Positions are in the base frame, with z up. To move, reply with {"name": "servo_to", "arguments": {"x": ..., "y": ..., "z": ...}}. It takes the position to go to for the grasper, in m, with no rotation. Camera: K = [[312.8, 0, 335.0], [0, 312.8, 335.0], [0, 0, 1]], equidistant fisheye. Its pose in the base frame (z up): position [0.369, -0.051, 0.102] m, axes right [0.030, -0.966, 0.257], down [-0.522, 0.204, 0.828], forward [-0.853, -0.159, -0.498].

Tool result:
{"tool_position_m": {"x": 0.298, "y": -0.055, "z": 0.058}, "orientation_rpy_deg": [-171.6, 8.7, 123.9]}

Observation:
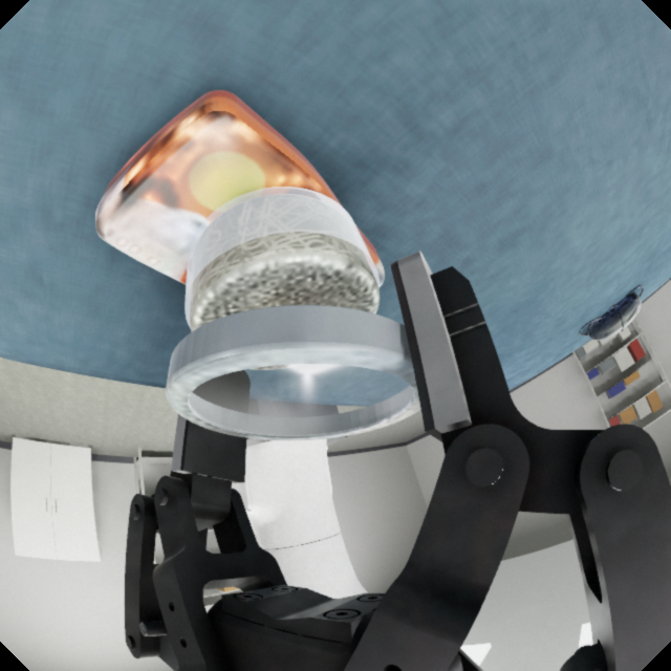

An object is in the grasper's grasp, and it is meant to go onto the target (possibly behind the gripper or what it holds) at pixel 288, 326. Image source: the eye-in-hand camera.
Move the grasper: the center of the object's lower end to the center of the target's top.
{"name": "servo_to", "arguments": {"x": 0.293, "y": -0.055, "z": 0.038}}
